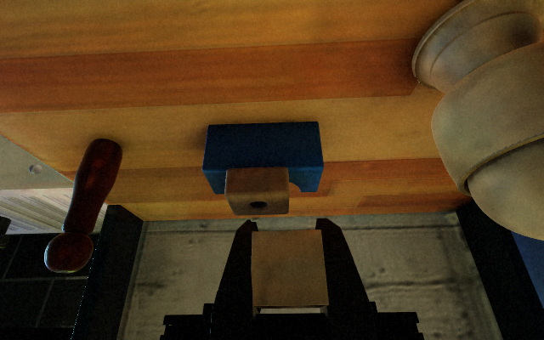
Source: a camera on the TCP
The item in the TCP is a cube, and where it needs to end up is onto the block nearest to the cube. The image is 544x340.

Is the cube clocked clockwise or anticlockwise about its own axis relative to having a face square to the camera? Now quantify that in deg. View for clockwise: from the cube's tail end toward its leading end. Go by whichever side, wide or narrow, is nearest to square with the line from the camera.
0.3 deg anticlockwise

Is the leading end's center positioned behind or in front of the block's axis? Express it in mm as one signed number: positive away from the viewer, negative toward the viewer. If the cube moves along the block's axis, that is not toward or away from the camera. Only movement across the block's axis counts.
1.4

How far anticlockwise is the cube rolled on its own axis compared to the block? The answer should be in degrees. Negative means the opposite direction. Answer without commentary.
1.3
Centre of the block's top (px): [259, 205]
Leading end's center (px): [286, 239]
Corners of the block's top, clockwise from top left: [223, 194], [289, 192], [288, 215], [234, 216]
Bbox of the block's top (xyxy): [223, 192, 289, 216]
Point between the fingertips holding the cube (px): [286, 229]
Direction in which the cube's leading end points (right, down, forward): [-0.01, -0.87, 0.49]

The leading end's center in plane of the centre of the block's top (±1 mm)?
No
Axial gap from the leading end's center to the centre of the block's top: 16.5 mm
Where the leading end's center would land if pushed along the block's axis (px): [285, 206]
